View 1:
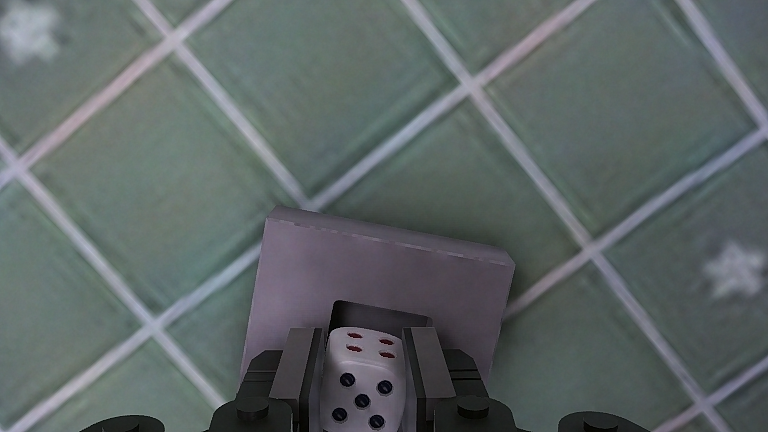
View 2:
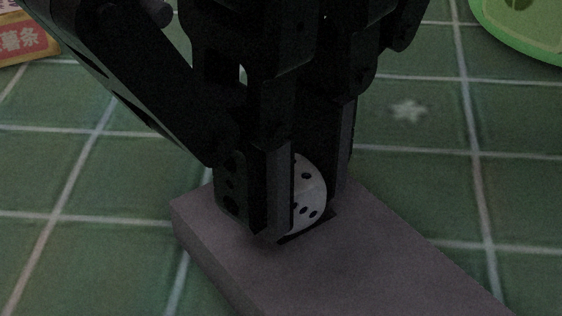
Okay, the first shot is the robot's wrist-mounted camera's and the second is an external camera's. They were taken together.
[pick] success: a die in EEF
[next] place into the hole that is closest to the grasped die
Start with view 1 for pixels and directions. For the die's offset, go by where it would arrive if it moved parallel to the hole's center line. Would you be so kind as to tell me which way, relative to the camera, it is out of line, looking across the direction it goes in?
Away from the camera

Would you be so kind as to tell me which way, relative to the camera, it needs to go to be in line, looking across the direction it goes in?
Toward the camera

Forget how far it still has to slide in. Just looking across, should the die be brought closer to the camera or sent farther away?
closer

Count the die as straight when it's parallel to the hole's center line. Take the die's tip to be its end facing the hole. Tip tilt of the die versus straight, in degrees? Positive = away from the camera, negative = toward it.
-3°

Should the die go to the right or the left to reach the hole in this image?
The right

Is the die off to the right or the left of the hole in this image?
The left
